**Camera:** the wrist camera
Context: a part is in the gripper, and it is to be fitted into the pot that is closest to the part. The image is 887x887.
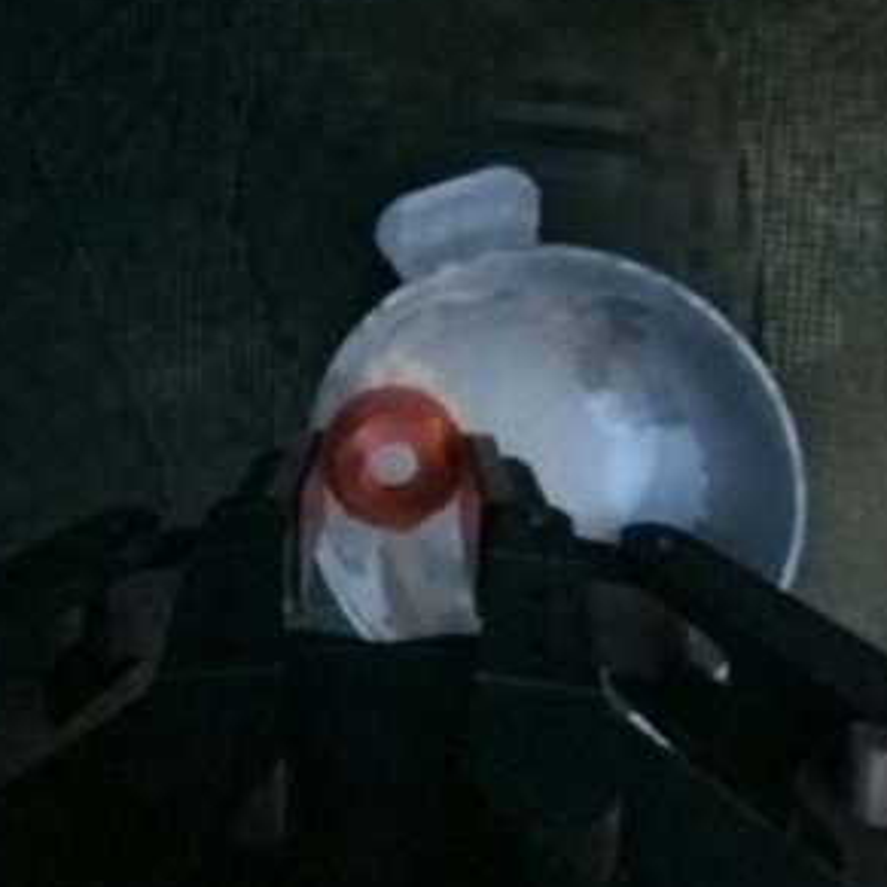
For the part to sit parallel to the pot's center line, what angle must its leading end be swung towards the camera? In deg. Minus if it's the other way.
+4

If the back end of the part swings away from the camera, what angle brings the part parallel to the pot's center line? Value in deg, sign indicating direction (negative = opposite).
+4

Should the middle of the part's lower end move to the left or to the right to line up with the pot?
Right

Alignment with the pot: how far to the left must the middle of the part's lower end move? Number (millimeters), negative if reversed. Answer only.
-33.6

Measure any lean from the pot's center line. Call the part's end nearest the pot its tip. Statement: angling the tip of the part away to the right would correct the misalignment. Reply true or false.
true

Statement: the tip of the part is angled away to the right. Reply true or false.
false

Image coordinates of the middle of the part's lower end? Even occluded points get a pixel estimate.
[393, 456]

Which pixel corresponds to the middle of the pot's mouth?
[536, 491]

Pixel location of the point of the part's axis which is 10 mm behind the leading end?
[392, 469]

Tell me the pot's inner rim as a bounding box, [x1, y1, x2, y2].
[309, 253, 795, 722]

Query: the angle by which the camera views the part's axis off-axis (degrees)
15°

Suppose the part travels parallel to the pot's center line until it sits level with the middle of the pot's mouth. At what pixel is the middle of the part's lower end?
[400, 447]
